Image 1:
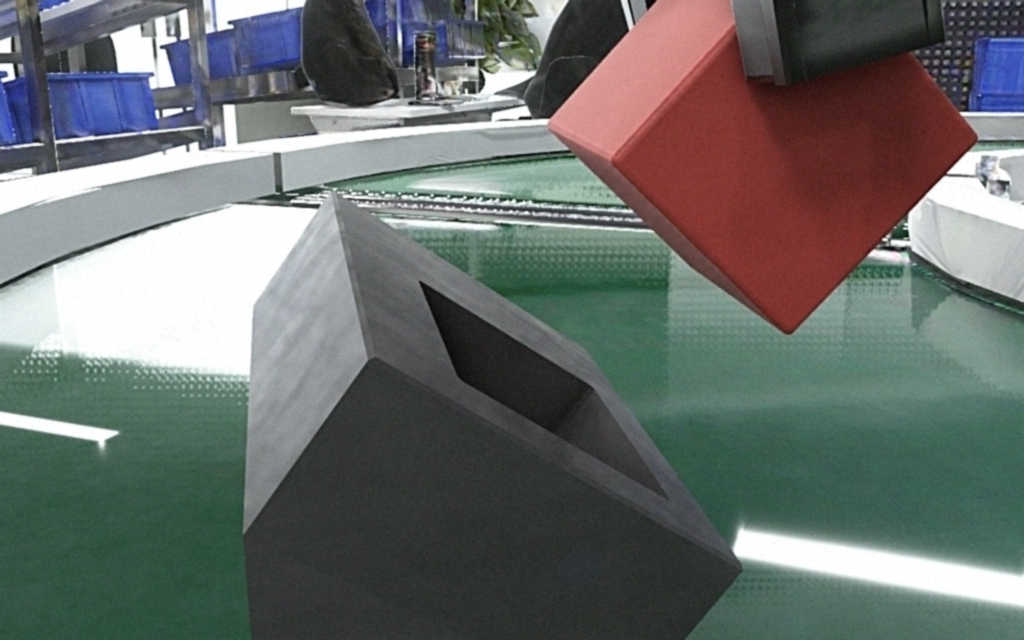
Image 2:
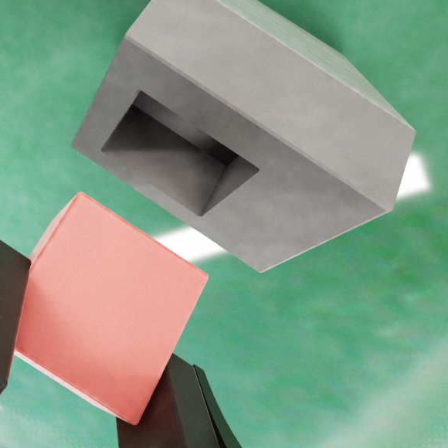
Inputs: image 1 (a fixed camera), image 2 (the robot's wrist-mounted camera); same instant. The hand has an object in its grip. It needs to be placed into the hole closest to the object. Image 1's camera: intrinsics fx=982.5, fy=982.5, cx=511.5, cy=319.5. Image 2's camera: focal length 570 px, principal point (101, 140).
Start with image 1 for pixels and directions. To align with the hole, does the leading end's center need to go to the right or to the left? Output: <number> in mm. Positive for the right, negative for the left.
-0.1
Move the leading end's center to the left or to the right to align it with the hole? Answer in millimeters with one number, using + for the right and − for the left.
-0.1
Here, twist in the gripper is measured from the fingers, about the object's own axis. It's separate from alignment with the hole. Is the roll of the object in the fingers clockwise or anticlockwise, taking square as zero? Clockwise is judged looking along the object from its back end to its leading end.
Anticlockwise
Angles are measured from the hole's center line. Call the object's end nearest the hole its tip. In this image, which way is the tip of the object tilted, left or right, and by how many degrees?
Left, 6 degrees
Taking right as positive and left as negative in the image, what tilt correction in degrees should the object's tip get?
6°
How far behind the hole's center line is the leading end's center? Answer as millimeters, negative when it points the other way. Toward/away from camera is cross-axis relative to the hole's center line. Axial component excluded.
0.4
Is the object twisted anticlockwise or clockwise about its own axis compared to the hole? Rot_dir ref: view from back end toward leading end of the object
Clockwise
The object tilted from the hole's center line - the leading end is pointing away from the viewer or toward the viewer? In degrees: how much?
5 degrees toward
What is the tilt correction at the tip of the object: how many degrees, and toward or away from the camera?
5° away from the camera
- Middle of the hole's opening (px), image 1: (536, 383)
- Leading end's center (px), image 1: (657, 224)
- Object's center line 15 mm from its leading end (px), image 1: (731, 145)
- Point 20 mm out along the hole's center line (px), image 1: (618, 275)
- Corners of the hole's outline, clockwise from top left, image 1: (417, 279), (593, 386), (672, 502), (458, 379)
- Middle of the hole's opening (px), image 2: (172, 159)
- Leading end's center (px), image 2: (123, 243)
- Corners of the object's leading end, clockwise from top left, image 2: (80, 189), (211, 275), (158, 286), (53, 218)
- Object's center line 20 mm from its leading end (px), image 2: (83, 314)
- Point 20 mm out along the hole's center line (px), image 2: (139, 214)
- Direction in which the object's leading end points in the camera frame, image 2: [0.49, -0.78, 0.39]
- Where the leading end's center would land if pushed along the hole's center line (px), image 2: (172, 160)
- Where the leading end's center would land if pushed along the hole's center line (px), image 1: (537, 383)
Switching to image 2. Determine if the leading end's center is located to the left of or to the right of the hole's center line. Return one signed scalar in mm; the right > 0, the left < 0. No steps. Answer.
0.3
